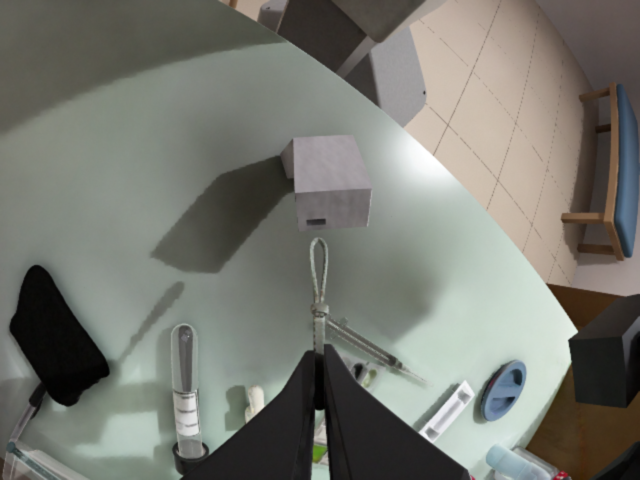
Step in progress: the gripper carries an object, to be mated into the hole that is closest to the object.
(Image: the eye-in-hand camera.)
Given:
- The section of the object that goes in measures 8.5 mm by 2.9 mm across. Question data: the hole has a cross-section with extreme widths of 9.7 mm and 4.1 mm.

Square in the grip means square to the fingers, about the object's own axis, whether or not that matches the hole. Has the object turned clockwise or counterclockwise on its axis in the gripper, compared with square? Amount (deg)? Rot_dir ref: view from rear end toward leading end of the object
Clockwise, 11°
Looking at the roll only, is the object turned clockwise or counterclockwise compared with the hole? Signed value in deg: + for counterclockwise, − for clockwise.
-12
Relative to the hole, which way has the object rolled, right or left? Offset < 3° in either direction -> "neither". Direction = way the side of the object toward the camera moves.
Right
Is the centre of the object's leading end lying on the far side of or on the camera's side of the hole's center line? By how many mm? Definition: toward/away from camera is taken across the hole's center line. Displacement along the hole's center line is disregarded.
Far side, 5.2 mm
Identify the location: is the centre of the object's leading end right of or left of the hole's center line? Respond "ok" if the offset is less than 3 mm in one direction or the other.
ok
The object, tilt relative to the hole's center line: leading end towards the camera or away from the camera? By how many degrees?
0°
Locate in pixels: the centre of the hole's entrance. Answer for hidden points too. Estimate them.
(316, 222)
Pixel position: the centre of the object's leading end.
(318, 239)
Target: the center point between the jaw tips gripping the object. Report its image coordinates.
(319, 359)
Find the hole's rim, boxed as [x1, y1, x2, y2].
[306, 218, 325, 225]
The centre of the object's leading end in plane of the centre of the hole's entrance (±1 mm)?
No
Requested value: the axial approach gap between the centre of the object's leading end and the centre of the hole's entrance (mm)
7.4 mm
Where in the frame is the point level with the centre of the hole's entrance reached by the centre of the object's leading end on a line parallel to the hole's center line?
(317, 229)
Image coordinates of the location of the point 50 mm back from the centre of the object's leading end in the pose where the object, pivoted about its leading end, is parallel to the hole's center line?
(328, 330)
